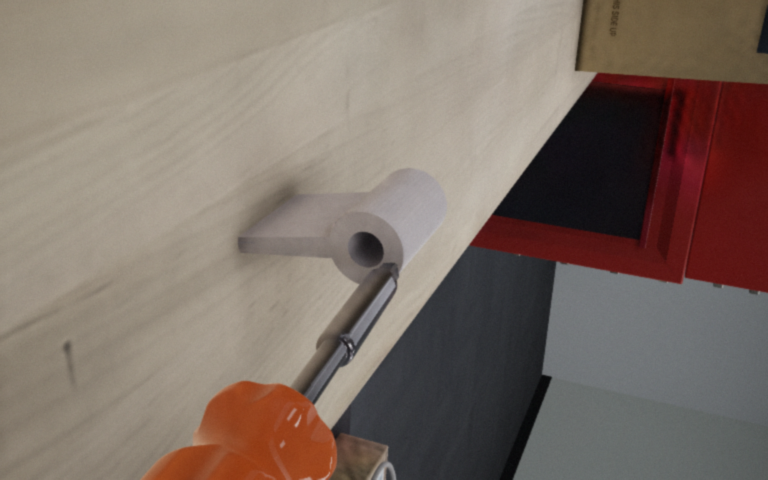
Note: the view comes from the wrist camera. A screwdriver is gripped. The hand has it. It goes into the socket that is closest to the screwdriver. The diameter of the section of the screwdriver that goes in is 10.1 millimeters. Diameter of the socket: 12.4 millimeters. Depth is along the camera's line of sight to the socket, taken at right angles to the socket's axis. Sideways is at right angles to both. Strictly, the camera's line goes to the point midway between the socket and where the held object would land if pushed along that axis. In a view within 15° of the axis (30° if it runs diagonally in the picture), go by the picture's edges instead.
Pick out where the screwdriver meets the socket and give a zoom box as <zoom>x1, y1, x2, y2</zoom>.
<zoom>310, 160, 480, 330</zoom>
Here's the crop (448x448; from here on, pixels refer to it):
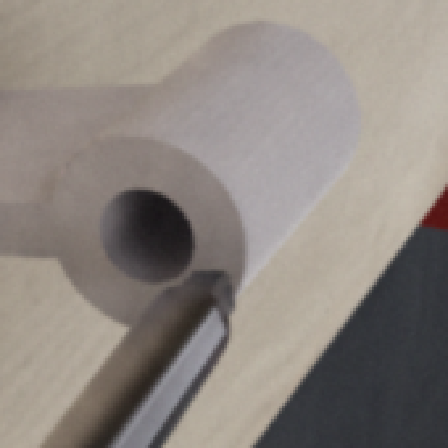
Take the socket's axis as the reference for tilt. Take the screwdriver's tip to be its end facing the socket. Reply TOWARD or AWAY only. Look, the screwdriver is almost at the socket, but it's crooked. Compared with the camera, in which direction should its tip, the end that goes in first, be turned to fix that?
TOWARD
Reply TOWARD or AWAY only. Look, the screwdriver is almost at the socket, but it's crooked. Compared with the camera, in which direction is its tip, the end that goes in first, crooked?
AWAY
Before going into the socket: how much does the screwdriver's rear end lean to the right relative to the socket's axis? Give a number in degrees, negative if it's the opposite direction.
2.2
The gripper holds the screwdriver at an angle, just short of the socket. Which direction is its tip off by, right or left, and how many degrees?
Left, 2.2 degrees
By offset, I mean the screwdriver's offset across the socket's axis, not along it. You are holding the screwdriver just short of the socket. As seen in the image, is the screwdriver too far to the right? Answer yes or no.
Yes
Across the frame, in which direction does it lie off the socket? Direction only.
right
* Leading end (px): (220, 279)
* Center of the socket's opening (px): (146, 236)
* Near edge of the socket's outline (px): (176, 204)
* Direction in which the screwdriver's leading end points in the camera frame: [0.25, -0.31, 0.92]
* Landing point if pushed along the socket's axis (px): (232, 266)
